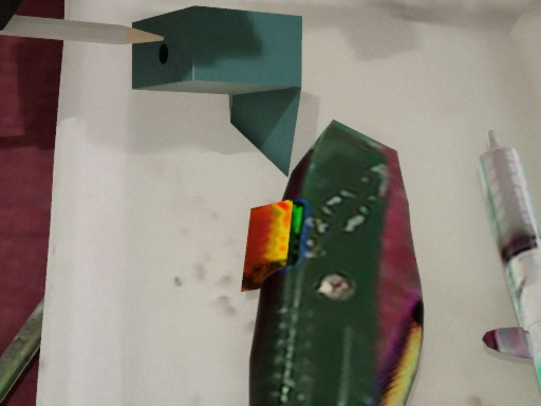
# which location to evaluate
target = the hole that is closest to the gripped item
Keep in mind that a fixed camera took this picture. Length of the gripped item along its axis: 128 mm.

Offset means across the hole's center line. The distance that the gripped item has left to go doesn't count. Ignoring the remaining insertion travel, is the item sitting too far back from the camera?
No.
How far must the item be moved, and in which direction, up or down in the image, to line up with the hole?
5 mm down
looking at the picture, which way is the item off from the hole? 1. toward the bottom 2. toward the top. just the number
2
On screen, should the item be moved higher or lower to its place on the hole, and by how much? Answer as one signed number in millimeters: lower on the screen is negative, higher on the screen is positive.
-5 mm
